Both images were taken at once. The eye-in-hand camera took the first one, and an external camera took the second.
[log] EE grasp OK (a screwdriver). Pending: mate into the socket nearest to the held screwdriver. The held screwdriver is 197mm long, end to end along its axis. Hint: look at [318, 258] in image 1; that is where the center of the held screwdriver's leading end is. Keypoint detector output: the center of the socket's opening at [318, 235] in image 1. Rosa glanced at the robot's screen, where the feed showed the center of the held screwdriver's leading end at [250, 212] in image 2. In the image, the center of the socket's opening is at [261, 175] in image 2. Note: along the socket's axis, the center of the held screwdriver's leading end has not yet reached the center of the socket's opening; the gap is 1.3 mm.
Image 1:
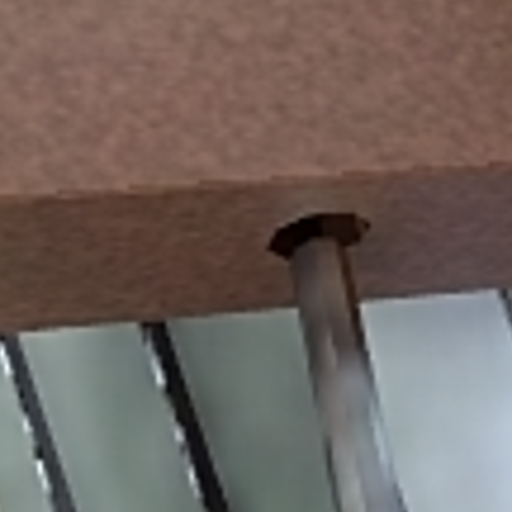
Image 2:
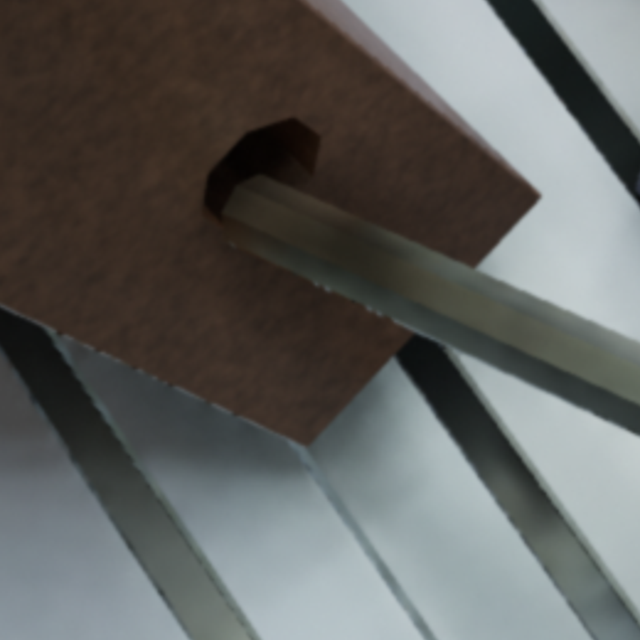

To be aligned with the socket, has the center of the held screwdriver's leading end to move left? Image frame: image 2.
No

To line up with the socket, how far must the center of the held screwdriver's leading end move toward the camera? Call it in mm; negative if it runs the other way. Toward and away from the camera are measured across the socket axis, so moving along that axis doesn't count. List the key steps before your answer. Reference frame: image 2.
Image 2: leading end at [250, 212], socket at [261, 175]
Image 1: leading end at [318, 258], socket at [318, 235]
Let g be the gap along the axis, d the offset away from image 2's camera, and s the offset to the right in image 2
s ≈ -2.4 mm
In image 2 it looks 1.4 mm out along the axis: 0.82 g + 0.57 d = 1.4
In image 1 it looks -0.5 mm across the axis (right is positive): 0.9 d + 0.45 s = -0.5
Solving: g = 1.3 mm, d = 0.6 mm
=> +0.6

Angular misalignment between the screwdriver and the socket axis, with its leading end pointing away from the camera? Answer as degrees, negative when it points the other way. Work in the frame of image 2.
+9

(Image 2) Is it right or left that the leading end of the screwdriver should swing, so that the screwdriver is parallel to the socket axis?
Right
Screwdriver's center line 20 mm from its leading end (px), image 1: [349, 413]
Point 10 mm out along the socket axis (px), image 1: [338, 327]
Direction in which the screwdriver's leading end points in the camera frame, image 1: [-0.17, -0.77, 0.62]
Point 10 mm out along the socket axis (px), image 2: [342, 259]
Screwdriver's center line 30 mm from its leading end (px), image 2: [560, 353]
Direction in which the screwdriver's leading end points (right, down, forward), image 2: [-0.81, -0.34, 0.48]
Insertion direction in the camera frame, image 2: [-0.67, -0.63, 0.40]
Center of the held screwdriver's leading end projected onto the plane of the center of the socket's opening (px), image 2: [240, 201]
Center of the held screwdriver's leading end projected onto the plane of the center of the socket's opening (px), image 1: [316, 246]

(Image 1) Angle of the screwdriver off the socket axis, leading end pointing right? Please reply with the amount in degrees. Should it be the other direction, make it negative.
+1

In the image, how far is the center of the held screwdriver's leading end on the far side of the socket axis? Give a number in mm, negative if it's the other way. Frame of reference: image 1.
+2.5

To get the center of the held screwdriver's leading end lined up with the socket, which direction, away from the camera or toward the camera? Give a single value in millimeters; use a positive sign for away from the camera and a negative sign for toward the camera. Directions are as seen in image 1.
-2.5

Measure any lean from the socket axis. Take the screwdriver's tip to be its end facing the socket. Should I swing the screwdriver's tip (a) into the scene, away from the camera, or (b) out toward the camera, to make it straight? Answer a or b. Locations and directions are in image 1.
b

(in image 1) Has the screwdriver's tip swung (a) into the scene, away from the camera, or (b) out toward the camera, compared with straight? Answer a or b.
a
